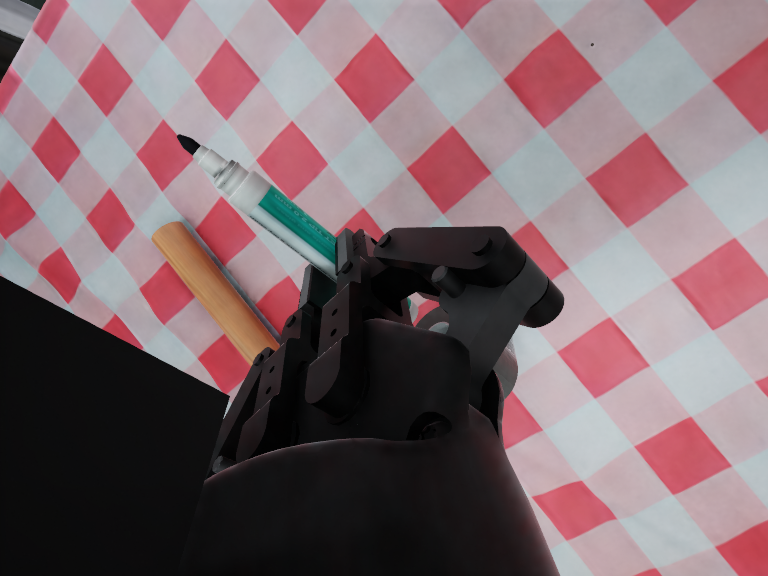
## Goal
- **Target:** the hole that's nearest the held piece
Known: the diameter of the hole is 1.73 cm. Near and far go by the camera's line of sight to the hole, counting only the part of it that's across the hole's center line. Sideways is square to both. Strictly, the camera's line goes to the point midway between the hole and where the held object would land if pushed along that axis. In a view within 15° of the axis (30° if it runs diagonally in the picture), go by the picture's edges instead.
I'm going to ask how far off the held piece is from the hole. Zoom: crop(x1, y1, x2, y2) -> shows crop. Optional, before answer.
crop(390, 270, 490, 370)
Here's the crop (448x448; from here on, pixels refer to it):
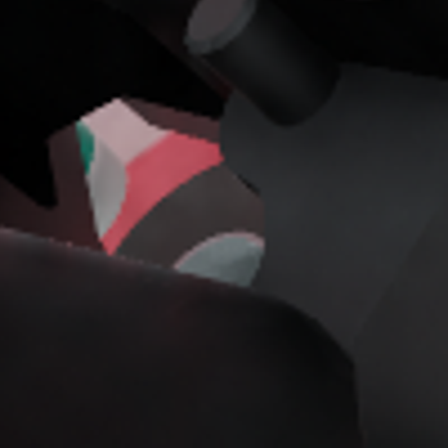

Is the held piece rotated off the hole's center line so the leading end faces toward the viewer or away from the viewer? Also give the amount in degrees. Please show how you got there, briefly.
If it were straight, the held piece would be seen about 54° from end-on
It's seen about 58° from end-on
Its back end leans 58 - 54 = 4° away from the viewer, so its leading end points toward the viewer
Answer: toward, 4 degrees

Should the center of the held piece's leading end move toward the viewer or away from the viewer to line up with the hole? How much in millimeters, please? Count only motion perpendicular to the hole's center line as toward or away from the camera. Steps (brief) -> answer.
Leading end at [81, 212], hole at [211, 301]
Gap along the axis ≈ 21.4 mm
Pushed straight in, it lands at [195, 304]
Its miss has a component of 10.1 px away from the viewer
Scale that way ≈ 5.52 px/mm
Offset = 10.1 / 5.52 = 1.8 mm
Answer: toward, 1.8 mm

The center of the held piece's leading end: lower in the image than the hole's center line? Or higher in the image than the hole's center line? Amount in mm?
lower, 1.5 mm

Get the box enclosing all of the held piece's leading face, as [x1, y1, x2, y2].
[32, 155, 133, 271]

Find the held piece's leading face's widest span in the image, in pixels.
136 px

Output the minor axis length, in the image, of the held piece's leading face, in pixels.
72 px

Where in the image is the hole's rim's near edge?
[249, 332]

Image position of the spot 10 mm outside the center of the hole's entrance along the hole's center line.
[159, 258]

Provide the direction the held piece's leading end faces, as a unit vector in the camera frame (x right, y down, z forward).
[0.70, 0.56, 0.45]

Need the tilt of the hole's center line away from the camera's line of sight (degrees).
50 degrees
